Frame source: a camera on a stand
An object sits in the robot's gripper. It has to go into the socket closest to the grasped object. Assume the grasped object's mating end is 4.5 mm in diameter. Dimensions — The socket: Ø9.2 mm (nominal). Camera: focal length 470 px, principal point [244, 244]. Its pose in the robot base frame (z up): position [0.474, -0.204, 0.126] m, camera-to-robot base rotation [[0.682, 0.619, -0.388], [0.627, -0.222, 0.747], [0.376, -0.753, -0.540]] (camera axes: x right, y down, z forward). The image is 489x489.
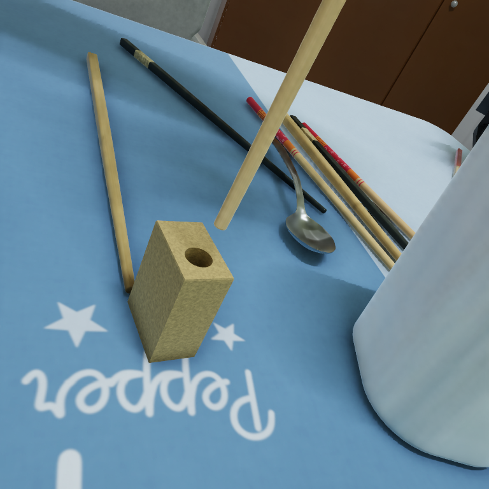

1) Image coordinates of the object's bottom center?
[219, 227]
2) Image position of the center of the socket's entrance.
[198, 257]
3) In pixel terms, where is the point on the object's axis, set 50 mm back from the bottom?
[301, 65]
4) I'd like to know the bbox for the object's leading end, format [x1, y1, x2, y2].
[212, 223, 225, 231]
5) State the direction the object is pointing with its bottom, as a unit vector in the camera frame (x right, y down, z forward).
[-0.44, 0.80, 0.41]
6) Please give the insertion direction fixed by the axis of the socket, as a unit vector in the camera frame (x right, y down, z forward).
[-0.38, 0.75, 0.54]
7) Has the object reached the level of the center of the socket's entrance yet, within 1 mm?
no
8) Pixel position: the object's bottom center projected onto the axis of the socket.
[213, 224]
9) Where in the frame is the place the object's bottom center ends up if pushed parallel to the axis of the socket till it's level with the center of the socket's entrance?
[204, 259]
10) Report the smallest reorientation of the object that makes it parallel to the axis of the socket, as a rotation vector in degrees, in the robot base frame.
[8, 2, 0]
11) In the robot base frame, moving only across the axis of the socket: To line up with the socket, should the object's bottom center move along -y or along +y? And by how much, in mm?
-y, 1.1 mm
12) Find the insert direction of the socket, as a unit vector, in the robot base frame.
[0.00, 0.00, -1.00]
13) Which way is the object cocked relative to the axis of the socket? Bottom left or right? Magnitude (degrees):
left, 2°
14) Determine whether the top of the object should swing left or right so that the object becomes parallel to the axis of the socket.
left
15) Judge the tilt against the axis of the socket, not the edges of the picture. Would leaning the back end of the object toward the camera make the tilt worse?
No
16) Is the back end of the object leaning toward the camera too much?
No
